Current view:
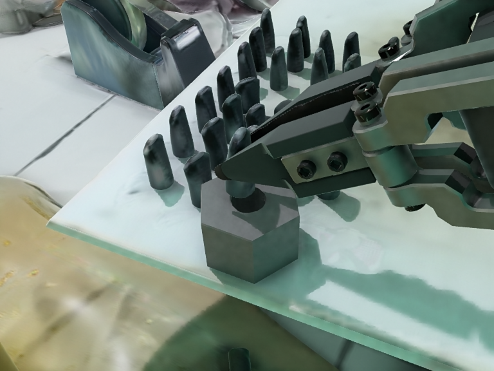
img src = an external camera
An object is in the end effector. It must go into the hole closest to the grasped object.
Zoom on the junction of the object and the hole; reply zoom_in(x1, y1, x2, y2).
zoom_in(170, 120, 310, 260)
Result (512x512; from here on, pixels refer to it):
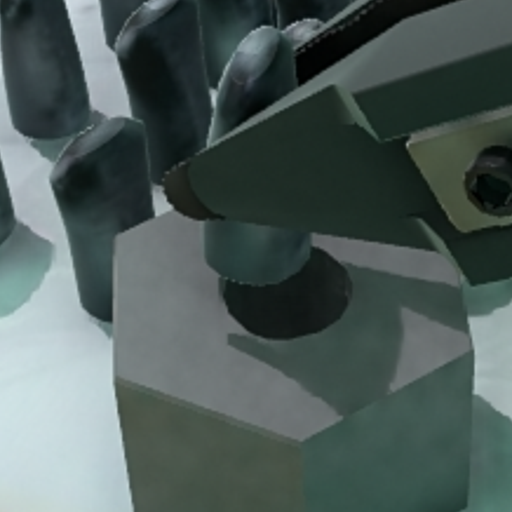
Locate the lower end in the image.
[256, 251]
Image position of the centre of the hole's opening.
[287, 290]
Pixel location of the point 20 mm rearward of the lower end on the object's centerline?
[256, 93]
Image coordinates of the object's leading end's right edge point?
[311, 249]
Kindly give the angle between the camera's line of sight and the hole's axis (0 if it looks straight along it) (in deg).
45°
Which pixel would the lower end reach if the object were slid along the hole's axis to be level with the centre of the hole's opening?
[258, 270]
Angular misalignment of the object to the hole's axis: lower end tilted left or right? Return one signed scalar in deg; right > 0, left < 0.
-3
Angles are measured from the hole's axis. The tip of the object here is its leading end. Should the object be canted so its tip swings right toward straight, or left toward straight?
Right
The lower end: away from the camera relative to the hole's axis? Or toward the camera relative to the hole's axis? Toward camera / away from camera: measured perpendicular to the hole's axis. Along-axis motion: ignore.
Away
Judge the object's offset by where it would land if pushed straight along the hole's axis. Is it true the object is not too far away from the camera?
No
